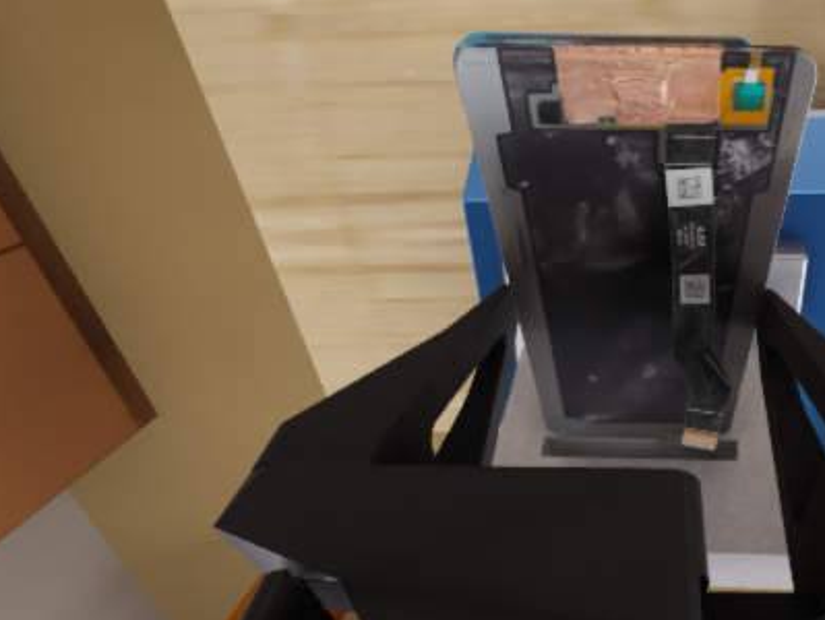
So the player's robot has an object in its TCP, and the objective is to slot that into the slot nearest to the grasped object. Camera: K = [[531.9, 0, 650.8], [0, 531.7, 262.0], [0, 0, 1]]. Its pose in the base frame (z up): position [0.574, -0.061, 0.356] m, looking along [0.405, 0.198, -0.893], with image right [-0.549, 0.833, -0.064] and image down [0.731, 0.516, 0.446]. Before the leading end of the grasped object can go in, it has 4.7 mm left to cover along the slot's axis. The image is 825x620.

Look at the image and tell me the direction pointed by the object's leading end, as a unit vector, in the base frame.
[0.81, 0.49, -0.31]

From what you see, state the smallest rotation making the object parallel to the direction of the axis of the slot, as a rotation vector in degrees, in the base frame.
[1, 1, 4]

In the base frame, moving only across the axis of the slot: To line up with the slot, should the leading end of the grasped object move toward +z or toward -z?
+z

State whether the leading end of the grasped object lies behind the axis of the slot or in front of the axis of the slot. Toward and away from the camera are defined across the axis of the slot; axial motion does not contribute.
behind

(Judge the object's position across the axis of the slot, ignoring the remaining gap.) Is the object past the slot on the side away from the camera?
Yes

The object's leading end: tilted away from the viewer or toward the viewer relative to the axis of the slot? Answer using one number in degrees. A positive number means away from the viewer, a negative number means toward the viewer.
1

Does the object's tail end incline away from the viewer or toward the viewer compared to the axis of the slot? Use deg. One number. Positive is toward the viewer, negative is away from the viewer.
1

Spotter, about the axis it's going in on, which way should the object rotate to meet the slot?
Clockwise

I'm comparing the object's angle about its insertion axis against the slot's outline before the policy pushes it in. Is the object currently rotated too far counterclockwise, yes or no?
Yes.

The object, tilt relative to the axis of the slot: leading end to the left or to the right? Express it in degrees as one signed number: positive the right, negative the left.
-4
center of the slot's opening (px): (638, 448)
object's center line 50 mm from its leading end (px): (637, 360)
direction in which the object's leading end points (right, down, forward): [-0.02, 0.71, 0.70]
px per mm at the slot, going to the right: 2.5
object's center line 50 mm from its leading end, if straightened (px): (626, 360)
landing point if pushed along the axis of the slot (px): (638, 437)
